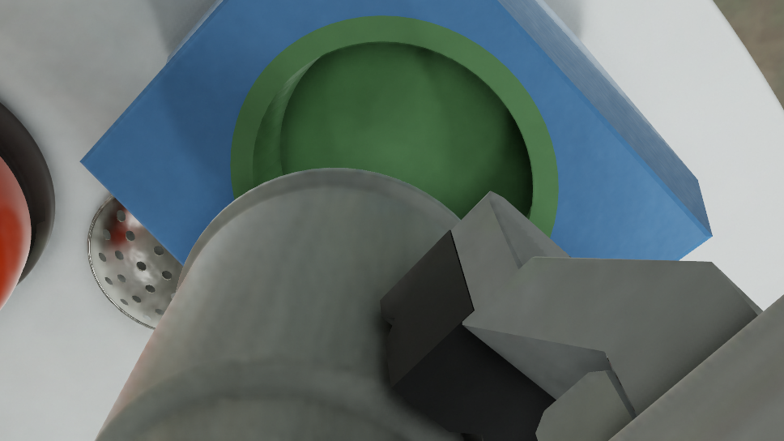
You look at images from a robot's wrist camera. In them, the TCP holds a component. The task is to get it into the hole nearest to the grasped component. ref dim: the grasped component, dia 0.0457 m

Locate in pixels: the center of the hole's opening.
(387, 185)
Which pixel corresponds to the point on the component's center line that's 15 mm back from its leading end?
(328, 375)
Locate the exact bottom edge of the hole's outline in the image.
(387, 314)
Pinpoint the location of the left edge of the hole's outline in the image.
(252, 174)
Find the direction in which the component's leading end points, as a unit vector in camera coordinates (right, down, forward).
[0.06, -0.29, 0.95]
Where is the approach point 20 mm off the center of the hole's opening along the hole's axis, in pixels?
(356, 229)
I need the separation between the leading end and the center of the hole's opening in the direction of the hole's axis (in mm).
27.9
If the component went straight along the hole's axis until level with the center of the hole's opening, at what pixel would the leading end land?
(385, 249)
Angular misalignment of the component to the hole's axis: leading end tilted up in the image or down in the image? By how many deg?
3.4° down
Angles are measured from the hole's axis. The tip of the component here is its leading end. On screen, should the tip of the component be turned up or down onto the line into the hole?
up
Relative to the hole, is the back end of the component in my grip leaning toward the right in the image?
Yes
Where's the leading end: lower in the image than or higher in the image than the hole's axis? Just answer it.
Lower
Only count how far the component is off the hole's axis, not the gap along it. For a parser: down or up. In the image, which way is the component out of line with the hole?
down
